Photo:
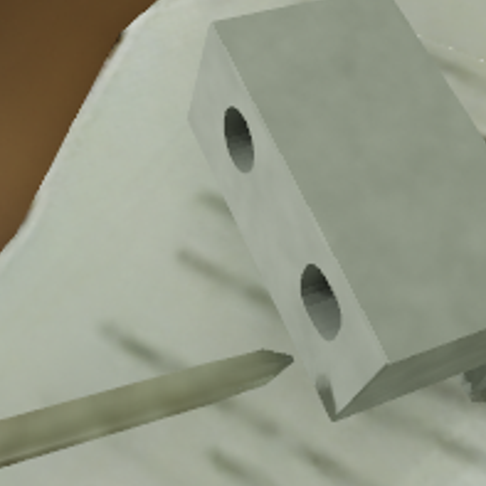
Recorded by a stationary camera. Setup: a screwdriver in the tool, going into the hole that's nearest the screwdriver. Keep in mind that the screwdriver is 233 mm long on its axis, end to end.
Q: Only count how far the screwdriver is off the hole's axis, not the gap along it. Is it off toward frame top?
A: No
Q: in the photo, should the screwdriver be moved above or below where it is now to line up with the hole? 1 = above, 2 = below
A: 1
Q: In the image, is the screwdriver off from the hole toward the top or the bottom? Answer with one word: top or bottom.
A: bottom
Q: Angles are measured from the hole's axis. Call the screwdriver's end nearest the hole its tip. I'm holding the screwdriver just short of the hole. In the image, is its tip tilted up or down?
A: Down
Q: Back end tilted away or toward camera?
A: toward
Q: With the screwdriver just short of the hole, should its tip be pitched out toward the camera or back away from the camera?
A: Out toward the camera
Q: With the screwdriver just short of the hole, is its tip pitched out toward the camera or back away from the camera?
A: Back away from the camera
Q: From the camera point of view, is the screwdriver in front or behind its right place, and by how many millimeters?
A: Behind, 6.3 mm
